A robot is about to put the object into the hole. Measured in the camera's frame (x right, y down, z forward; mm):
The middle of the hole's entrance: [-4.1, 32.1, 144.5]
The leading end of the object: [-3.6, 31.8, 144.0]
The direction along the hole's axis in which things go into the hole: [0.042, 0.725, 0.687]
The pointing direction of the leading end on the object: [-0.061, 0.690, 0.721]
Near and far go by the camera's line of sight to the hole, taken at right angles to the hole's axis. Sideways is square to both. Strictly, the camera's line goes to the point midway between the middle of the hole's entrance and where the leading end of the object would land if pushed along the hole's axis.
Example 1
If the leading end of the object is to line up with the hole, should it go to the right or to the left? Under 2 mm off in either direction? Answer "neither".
neither

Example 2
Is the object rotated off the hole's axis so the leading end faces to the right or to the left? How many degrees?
left, 6°

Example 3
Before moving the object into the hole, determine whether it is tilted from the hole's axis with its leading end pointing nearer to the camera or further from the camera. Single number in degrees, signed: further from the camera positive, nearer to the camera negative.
3
